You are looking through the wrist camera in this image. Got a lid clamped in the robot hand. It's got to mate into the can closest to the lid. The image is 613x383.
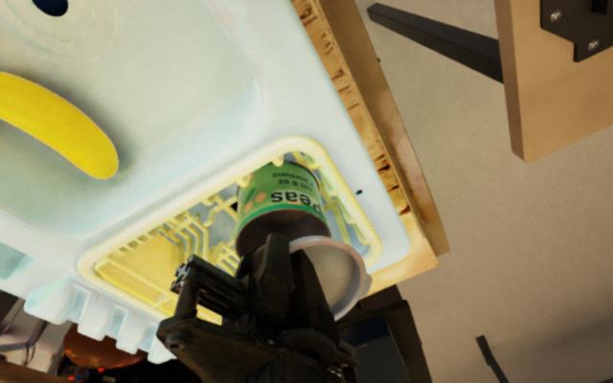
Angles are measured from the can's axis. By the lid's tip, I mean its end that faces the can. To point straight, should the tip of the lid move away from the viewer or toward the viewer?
toward
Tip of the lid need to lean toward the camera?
Yes
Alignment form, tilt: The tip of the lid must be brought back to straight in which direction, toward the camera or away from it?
The tip must be brought back 12° toward the camera.
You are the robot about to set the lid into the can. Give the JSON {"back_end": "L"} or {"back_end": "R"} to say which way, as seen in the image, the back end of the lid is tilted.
{"back_end": "R"}
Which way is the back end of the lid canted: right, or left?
It's canted right.
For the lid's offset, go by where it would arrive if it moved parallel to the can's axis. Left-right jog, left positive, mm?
12 mm
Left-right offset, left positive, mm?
-12 mm
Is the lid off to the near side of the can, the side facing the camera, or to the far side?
far
